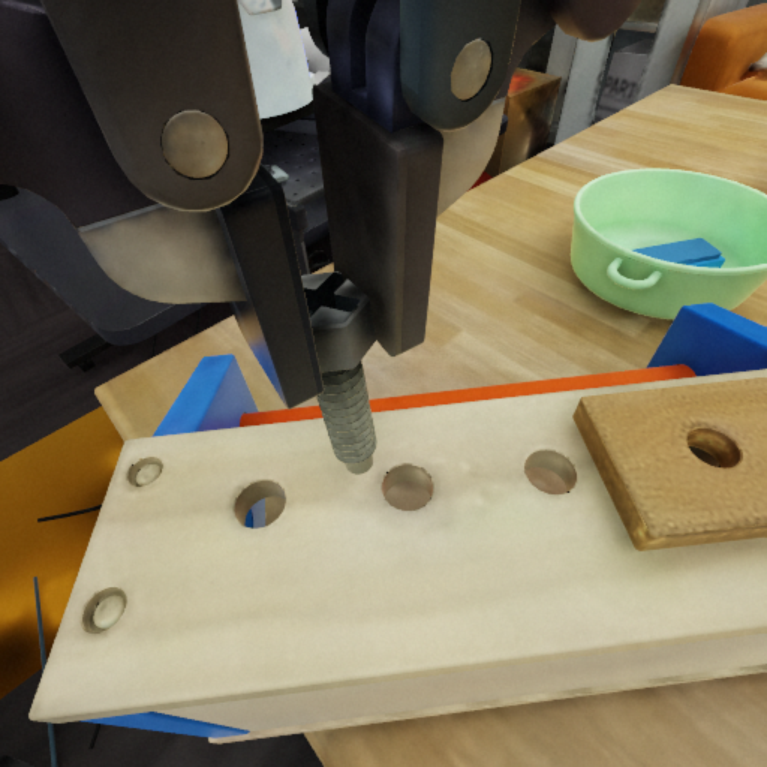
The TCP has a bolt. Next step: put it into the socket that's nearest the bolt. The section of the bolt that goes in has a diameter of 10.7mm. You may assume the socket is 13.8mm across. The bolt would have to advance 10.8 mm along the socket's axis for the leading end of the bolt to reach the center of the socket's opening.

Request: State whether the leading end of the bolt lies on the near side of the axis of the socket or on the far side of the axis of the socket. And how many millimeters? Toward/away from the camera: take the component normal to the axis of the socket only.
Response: far side, 2.3 mm

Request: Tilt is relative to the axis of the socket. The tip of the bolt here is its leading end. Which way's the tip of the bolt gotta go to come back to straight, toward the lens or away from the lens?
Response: Away

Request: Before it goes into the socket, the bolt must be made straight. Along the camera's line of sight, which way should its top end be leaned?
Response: Toward the camera

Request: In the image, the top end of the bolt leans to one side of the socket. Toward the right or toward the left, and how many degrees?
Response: Toward the left, 3°

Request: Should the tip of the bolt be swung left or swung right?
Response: It should be swung left.
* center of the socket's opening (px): [407, 486]
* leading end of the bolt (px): [359, 463]
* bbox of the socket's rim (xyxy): [382, 464, 432, 510]
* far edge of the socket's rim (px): [404, 464]
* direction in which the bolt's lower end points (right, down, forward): [0.10, 0.70, 0.71]
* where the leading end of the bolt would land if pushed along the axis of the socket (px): [363, 483]
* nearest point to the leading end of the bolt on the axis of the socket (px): [407, 466]
